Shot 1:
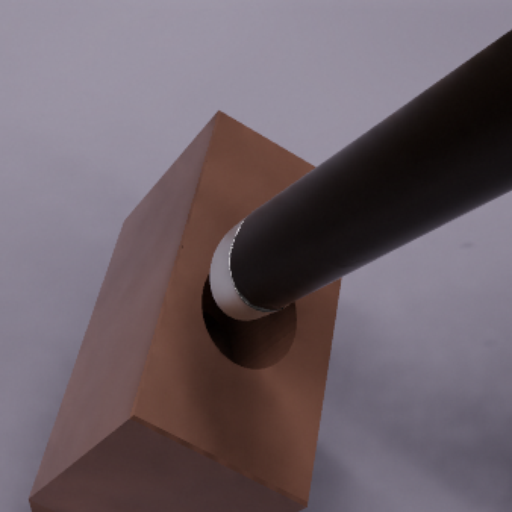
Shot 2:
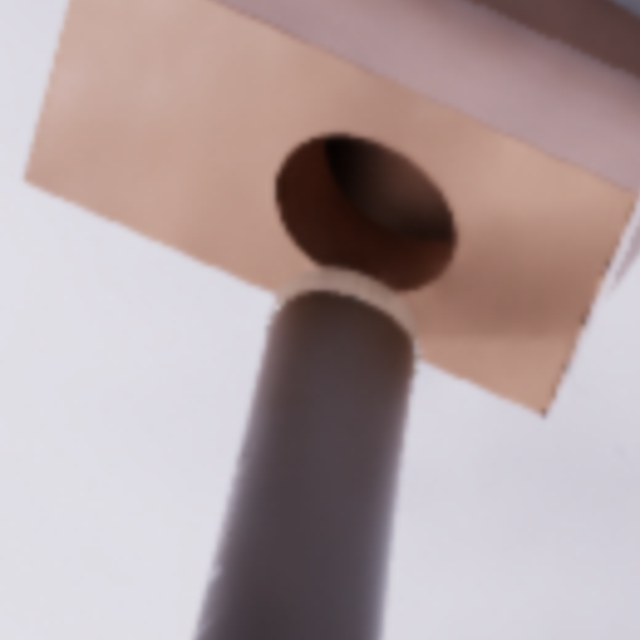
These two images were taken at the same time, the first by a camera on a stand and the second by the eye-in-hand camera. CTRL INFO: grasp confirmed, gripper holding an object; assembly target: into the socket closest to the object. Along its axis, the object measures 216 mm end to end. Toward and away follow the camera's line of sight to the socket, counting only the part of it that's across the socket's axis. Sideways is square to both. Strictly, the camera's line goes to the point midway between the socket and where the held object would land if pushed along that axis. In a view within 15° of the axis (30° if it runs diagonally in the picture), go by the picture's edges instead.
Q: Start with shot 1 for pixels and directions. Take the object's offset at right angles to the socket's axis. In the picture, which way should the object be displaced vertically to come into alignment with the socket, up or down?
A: Down
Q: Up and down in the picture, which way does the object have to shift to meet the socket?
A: Down
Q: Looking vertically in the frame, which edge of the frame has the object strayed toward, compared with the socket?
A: The top edge
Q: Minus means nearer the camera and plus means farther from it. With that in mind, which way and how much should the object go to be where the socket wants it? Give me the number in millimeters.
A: +7.6 mm
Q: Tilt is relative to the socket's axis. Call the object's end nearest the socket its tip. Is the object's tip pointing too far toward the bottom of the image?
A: No
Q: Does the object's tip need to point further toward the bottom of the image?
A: Yes
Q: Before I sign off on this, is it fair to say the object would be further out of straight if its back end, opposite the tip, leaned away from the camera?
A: No
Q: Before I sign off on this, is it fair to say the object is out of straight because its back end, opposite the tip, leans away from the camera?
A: No
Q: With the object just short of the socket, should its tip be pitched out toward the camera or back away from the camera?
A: Out toward the camera
